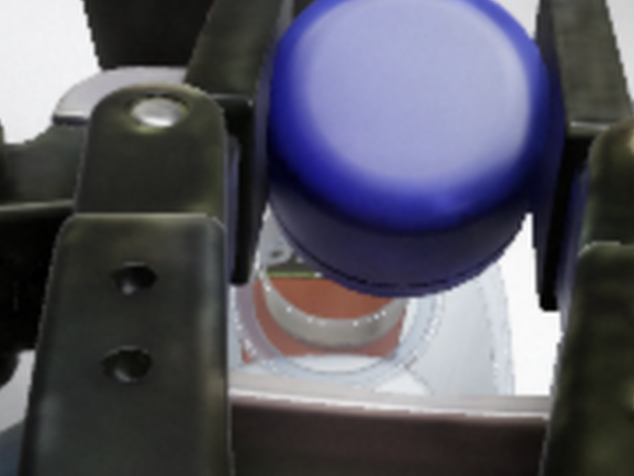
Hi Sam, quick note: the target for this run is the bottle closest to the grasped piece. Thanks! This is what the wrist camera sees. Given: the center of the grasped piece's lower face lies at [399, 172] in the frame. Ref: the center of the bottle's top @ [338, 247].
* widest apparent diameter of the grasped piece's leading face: 270 px
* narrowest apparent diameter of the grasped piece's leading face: 243 px
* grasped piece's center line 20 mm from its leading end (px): [407, 95]
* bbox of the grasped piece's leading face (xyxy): [264, 55, 533, 299]
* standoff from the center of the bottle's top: 3.53 cm
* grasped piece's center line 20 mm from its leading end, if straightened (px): [412, 92]
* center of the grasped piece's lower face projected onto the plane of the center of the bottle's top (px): [383, 275]
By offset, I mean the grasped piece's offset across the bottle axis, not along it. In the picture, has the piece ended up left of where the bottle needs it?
No
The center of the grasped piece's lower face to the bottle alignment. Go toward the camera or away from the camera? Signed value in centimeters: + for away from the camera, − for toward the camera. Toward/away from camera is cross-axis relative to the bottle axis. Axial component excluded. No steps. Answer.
0.35
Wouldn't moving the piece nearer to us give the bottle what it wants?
No
